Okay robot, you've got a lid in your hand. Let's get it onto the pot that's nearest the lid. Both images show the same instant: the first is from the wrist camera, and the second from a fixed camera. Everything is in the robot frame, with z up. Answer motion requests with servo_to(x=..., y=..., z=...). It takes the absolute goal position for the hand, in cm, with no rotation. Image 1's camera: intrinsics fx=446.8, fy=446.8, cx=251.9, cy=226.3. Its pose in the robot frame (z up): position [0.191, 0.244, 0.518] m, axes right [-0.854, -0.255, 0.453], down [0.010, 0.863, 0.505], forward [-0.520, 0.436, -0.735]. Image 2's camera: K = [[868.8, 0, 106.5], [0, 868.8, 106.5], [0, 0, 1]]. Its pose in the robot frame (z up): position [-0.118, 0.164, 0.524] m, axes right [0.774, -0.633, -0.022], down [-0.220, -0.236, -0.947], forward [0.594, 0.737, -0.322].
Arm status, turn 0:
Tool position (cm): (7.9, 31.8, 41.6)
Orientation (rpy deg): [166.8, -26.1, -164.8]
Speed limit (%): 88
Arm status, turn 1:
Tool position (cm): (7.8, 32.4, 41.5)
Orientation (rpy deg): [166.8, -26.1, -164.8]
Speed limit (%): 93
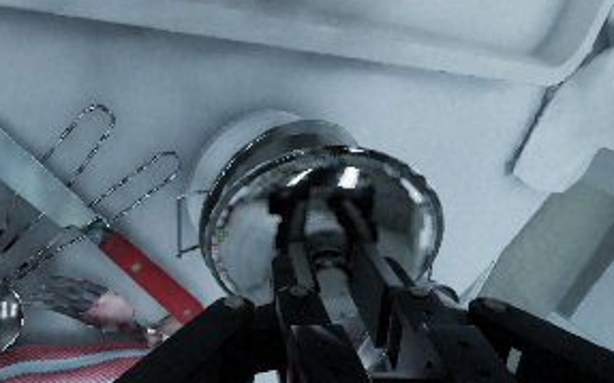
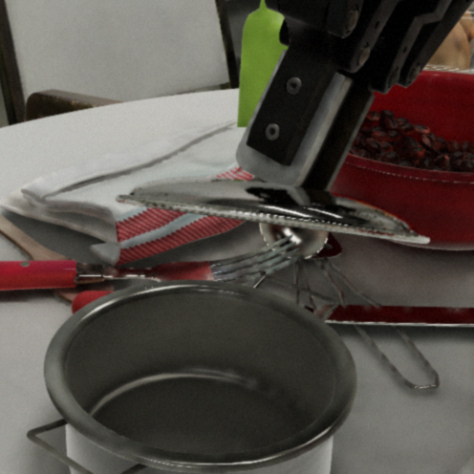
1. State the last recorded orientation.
[166.8, -26.1, -164.8]
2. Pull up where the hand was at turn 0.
(7.9, 31.8, 41.6)
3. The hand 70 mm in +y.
servo_to(x=7.8, y=39.4, z=41.5)
